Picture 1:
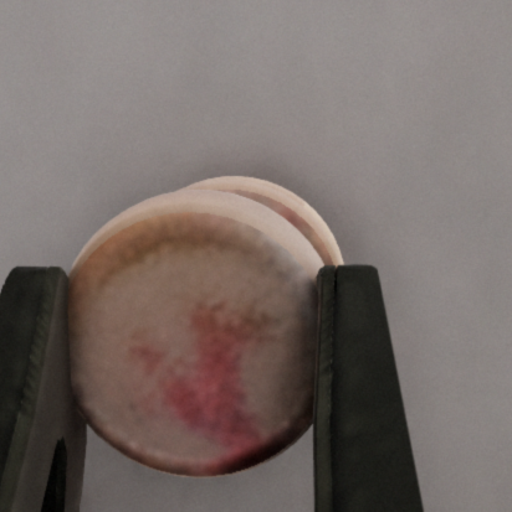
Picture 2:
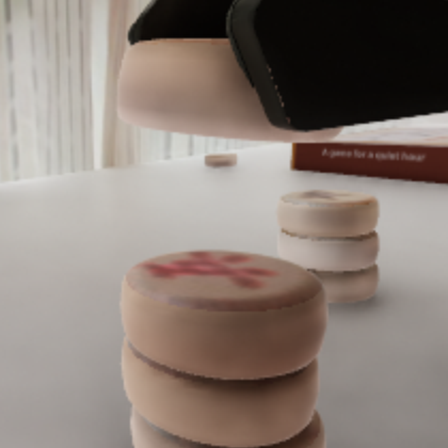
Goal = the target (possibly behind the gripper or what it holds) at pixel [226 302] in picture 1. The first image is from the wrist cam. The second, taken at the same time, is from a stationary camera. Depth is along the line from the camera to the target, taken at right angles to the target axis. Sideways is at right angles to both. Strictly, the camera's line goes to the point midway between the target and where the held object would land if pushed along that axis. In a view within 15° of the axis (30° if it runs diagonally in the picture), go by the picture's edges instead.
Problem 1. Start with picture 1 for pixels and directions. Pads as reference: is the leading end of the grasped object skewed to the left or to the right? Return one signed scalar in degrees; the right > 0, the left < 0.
0
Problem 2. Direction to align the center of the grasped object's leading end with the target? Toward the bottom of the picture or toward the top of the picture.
Down
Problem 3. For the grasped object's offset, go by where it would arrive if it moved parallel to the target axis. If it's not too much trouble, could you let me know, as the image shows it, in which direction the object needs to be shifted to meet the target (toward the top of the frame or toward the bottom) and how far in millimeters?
Toward the bottom of the frame, 1 mm
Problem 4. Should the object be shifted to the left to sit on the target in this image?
No
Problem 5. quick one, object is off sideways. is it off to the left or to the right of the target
to the left
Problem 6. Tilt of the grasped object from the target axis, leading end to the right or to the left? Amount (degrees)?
Right, 4°
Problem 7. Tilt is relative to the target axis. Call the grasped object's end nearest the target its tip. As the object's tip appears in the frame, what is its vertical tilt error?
Tip tilted up
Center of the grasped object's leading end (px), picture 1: (203, 317)
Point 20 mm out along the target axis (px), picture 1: (223, 327)
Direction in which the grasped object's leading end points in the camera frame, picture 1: [0.17, -0.17, 0.97]
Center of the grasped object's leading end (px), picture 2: (219, 130)
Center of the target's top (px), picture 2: (217, 272)
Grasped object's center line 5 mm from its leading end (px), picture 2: (226, 90)
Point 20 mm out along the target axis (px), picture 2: (219, 128)
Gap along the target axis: 20 mm
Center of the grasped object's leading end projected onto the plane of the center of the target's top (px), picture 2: (217, 277)
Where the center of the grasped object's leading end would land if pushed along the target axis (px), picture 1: (209, 293)
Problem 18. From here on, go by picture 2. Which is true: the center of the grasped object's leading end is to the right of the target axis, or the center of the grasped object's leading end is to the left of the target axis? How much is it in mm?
0 mm
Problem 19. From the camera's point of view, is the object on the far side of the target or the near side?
The near side
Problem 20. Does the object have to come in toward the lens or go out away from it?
out
